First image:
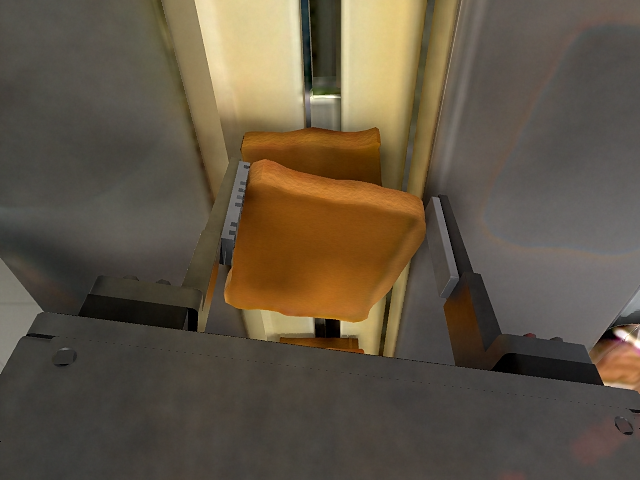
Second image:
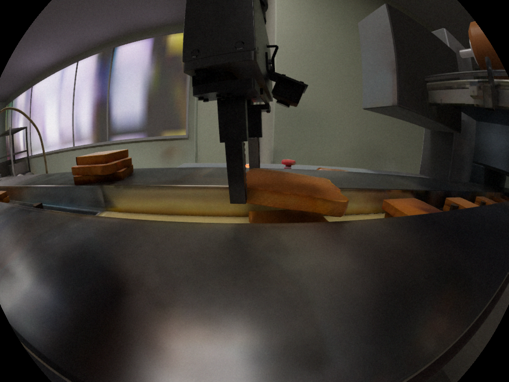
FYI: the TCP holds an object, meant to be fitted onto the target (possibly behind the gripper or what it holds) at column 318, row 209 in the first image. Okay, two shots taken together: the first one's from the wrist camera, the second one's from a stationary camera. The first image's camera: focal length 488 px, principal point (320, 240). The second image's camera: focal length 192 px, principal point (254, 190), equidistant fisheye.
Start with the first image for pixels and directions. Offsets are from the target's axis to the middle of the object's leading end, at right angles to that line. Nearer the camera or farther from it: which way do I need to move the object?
Farther from it.
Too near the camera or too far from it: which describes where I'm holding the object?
Too near the camera.
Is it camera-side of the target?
Yes.
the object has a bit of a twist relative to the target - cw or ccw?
cw
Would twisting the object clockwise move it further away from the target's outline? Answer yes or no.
Yes
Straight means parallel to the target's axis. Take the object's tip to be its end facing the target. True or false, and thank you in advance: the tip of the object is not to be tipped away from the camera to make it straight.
False
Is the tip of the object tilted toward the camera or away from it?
toward
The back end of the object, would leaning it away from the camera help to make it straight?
No
